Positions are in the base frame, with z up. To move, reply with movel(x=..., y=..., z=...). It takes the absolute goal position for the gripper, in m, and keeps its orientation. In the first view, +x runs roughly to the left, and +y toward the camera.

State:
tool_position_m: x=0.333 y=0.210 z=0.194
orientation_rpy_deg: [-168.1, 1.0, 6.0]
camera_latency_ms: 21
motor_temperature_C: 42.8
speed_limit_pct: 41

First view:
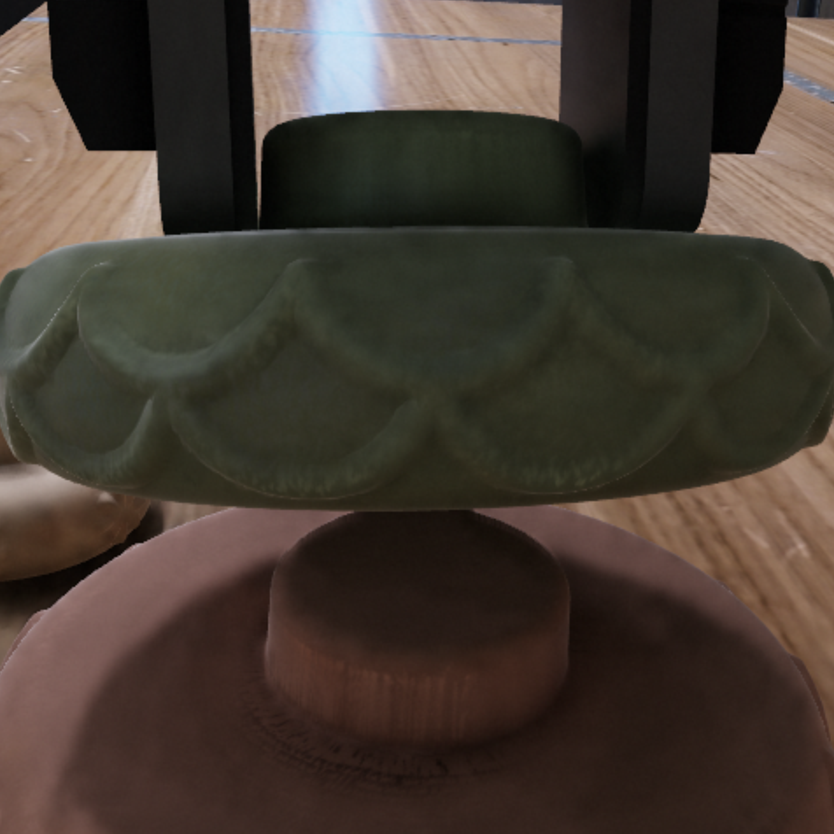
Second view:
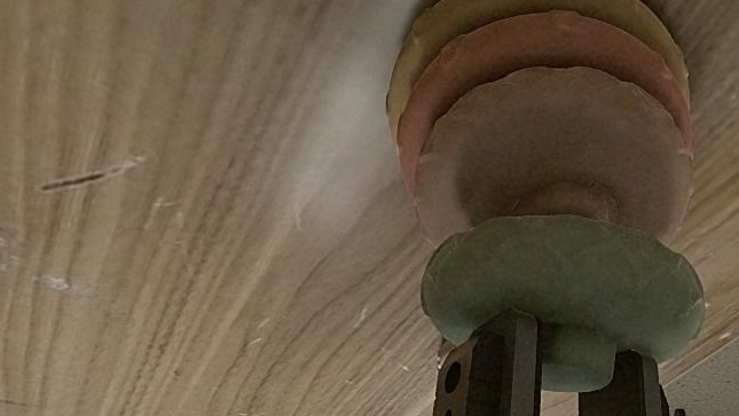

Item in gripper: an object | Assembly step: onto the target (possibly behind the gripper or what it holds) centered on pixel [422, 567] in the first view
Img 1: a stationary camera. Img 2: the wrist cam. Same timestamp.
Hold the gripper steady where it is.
movel(x=0.333, y=0.210, z=0.194)
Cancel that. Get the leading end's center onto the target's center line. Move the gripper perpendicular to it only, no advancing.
movel(x=0.333, y=0.210, z=0.194)
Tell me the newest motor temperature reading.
42.8 C
